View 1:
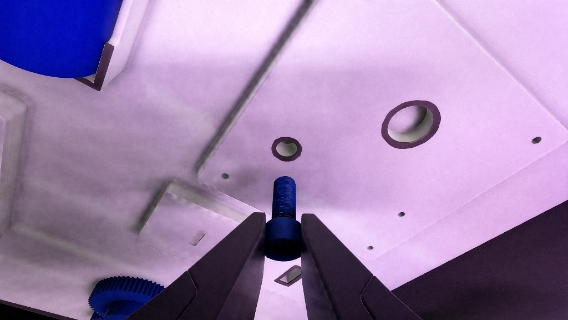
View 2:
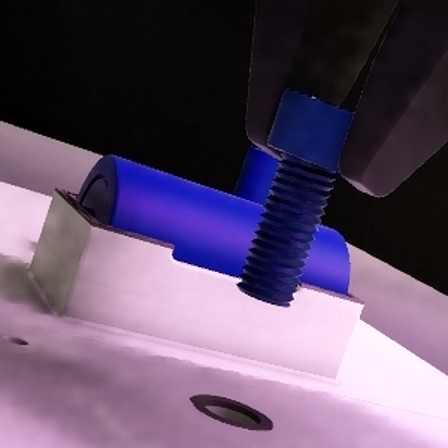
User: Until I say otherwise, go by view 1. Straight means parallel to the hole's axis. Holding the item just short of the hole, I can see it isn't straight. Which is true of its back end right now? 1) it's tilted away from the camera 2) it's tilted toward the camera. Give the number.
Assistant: 1
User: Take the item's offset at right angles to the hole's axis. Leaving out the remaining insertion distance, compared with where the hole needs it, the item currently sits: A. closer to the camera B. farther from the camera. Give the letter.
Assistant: B
